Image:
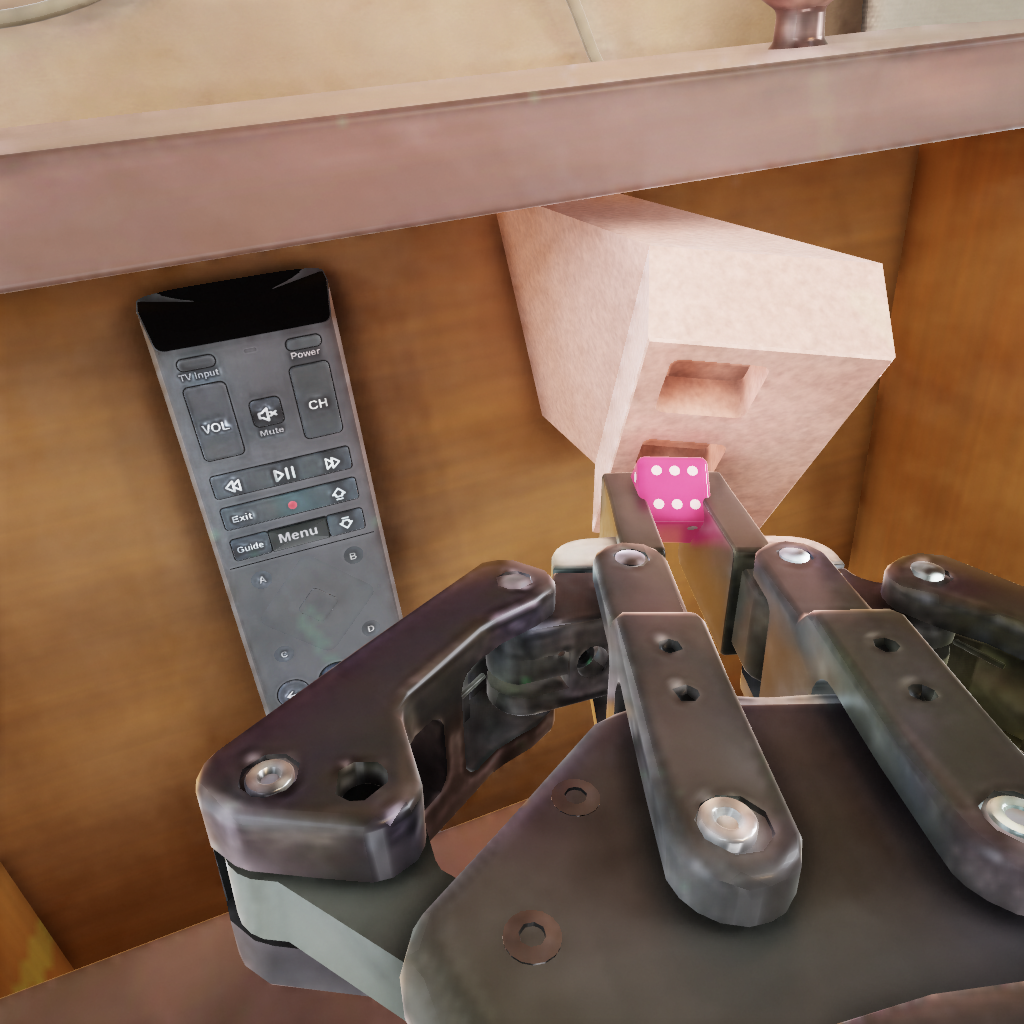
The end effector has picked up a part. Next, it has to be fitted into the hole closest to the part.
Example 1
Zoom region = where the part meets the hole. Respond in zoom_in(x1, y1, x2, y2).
zoom_in(550, 390, 740, 580)
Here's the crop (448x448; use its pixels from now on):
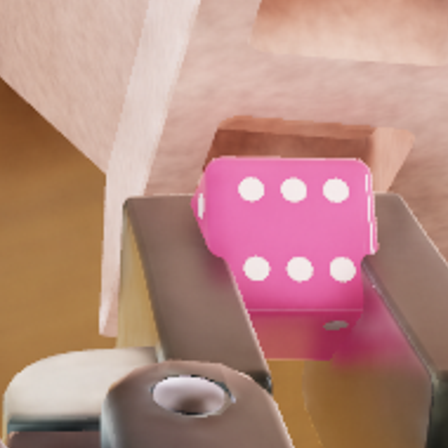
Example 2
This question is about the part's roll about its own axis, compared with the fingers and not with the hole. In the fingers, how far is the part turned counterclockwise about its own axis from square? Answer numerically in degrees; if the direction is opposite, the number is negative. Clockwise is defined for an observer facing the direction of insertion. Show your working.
Across its leading end, its midline runs from (191, 183) to (352, 186)
Square in the fingers, that would run from (191, 185) to (352, 184)
So it's rolled about 2° clockwise
=> -2
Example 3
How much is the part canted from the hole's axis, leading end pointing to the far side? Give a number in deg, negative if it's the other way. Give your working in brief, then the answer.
If it were straight, the part would be seen about 62° from end-on
It's seen about 67° from end-on
Its tail end leans 67 - 62 = 5° to the far side, so its leading end points to the near side
=> -5
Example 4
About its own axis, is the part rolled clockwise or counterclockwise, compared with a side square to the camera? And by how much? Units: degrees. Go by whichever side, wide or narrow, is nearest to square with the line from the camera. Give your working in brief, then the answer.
Across its leading end, its midline runs from (191, 183) to (352, 186)
Square to the camera, that would run from (190, 191) to (354, 178)
So it's rolled about 14° clockwise
=> Clockwise, 14 degrees
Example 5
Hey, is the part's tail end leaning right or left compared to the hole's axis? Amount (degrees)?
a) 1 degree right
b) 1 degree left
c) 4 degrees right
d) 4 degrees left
c
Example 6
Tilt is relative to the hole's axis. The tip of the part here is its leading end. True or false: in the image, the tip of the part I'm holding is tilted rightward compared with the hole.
False
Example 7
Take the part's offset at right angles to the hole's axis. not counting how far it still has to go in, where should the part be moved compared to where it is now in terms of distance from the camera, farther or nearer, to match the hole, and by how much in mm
farther, 7.9 mm
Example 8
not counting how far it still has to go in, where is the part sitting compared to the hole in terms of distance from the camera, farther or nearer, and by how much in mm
nearer, 7.9 mm
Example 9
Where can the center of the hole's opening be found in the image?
(300, 168)
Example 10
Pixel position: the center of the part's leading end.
(272, 185)
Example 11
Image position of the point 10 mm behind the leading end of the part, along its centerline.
(280, 293)
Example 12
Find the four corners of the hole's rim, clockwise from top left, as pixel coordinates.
(221, 113), (421, 130), (371, 218), (190, 203)
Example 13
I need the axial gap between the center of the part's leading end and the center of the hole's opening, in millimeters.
5.8 mm
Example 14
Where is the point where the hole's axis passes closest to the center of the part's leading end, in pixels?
(300, 225)
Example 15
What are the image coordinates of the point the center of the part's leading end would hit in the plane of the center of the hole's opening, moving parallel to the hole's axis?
(272, 126)
